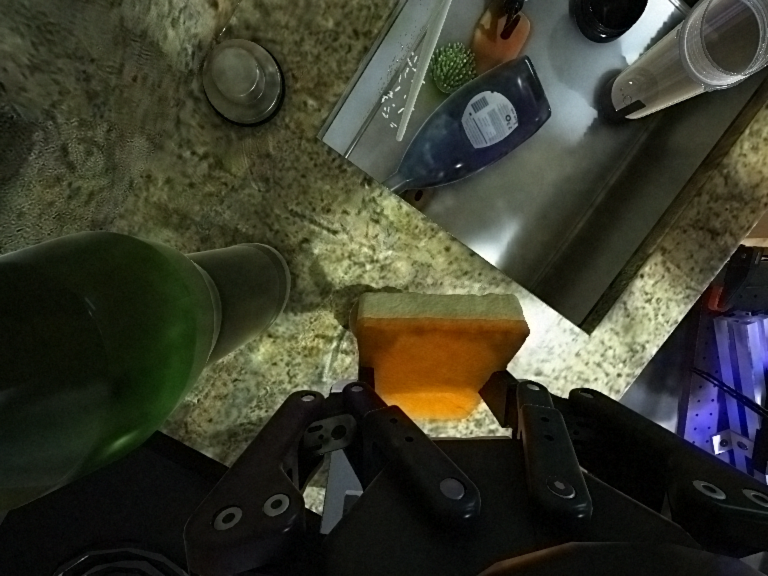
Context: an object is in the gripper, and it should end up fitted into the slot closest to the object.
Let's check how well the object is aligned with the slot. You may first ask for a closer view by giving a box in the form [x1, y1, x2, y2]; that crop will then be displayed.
[180, 170, 580, 570]
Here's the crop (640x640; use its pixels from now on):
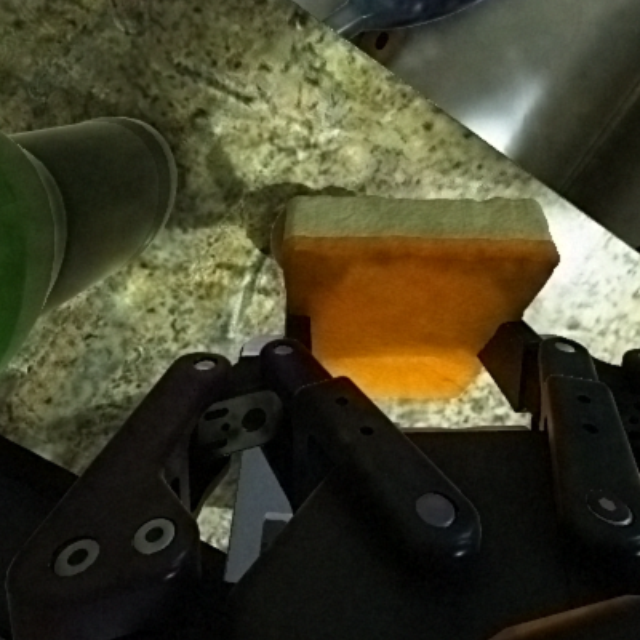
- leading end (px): (377, 375)
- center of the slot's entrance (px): (328, 538)
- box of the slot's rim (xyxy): [259, 512, 396, 567]
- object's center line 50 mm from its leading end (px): (390, 329)
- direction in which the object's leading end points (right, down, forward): [-0.01, 0.64, 0.77]
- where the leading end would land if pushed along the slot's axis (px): (337, 505)
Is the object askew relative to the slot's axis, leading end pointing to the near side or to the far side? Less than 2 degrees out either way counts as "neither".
far side
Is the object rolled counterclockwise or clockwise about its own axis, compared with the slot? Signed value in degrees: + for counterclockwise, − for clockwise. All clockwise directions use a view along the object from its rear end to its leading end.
-1
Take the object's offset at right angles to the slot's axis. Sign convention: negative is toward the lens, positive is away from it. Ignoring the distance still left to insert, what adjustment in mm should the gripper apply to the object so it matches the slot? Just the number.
-17.9
